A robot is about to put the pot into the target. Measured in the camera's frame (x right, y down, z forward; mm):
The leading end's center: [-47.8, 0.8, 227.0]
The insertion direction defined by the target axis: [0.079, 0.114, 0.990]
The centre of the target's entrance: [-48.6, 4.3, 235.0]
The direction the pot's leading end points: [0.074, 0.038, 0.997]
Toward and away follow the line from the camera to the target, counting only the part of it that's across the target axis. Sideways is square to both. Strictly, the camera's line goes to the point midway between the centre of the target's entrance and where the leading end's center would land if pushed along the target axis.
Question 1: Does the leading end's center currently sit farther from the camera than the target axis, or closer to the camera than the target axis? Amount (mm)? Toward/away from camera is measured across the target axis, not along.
Closer, 0.5 mm

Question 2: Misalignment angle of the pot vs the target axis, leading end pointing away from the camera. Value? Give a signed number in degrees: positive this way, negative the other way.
+1.8

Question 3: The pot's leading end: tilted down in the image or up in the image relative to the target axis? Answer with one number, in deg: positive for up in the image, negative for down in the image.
+4.0

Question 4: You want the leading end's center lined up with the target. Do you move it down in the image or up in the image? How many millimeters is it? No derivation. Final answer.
Down, 2.9 mm
